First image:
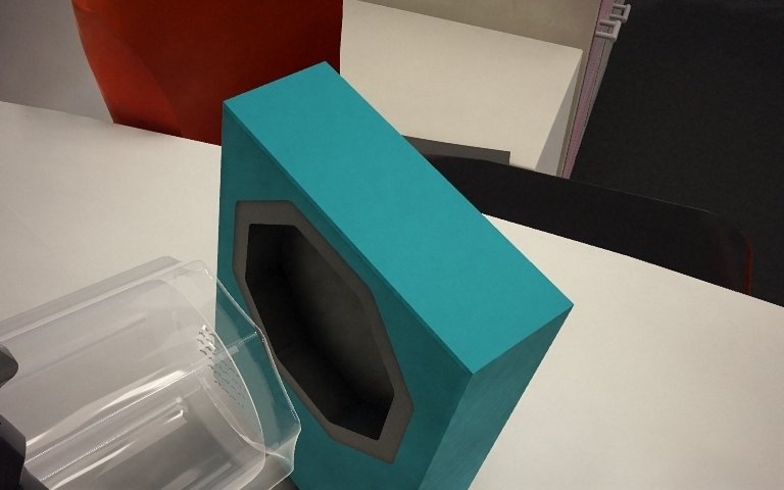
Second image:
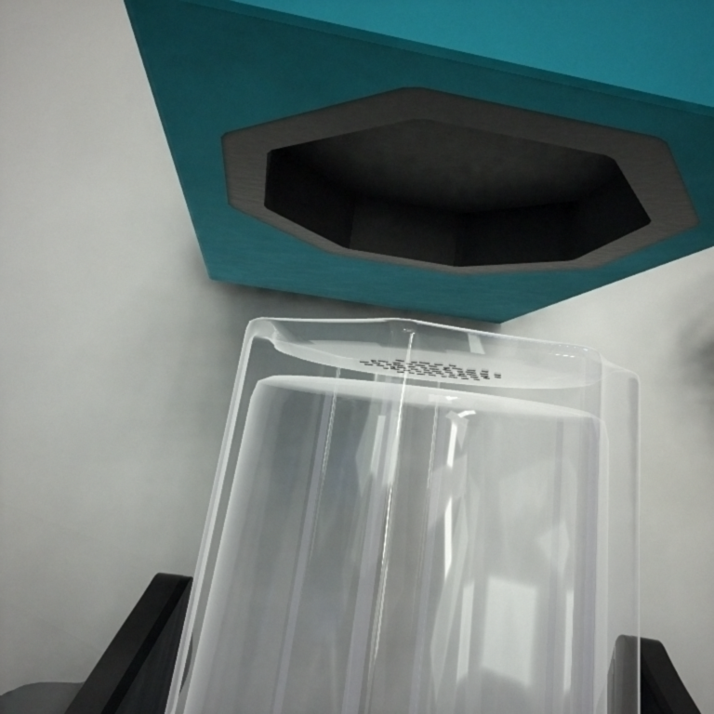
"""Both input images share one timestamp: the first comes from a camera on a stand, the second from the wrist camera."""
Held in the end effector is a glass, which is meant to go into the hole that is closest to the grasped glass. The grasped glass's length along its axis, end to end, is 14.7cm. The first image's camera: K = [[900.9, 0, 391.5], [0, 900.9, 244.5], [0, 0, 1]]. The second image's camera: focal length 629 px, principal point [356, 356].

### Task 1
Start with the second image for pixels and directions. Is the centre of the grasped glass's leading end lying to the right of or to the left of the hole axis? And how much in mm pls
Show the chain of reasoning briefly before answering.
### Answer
Leading end at [431, 353], hole at [444, 214]
Gap along the axis ≈ 28.5 mm
Pushed straight in, it lands at [447, 201]
Its miss has a component of 2.3 px to the right
Scale that way ≈ 5.29 px/mm
Offset = 2.3 / 5.29 = 0.4 mm
Answer: right, 0.4 mm

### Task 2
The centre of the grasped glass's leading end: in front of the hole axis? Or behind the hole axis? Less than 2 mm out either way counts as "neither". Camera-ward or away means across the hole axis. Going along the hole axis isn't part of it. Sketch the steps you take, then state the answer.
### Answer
The second image: leading end at [431, 353], hole at [444, 214]
The first image: leading end at [230, 361], hole at [313, 331]
Let g be the gap along the axis, d the offset away from the second image's camera, and s the offset to the right in the second image
s ≈ 0.4 mm
In the second image it looks 24.4 mm out along the axis: 0.94 g + 0.34 d = 24.4
In the first image it looks -4.3 mm across the axis (down is positive): 0.64 d + 0.76 s = -4.3
Solving: g = 28.6 mm, d = -7.2 mm
Answer: in front

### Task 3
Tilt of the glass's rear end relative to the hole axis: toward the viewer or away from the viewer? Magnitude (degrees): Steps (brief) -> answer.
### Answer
If it were straight, the glass would be seen about 83° from end-on
It's seen about 83° from end-on
Its rear end leans 83 - 83 = 0°
Answer: 0 deg
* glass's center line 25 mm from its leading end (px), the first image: [150, 407]
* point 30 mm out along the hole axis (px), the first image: [227, 380]
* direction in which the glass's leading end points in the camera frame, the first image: [0.76, -0.42, 0.50]
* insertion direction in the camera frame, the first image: [0.76, -0.42, 0.50]
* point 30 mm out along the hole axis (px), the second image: [427, 365]
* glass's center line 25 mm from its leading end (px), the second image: [415, 493]
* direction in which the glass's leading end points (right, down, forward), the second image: [0.12, -0.99, 0.10]
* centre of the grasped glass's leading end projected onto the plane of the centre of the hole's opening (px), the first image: [312, 314]

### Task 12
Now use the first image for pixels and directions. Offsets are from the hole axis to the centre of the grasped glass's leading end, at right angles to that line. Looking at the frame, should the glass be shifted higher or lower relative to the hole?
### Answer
Lower

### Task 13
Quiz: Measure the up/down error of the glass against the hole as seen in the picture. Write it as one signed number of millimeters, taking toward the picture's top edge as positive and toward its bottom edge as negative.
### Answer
+4.3 mm

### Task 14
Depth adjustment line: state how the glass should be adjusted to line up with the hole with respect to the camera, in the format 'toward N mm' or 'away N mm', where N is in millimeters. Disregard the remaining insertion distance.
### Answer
away 5.7 mm
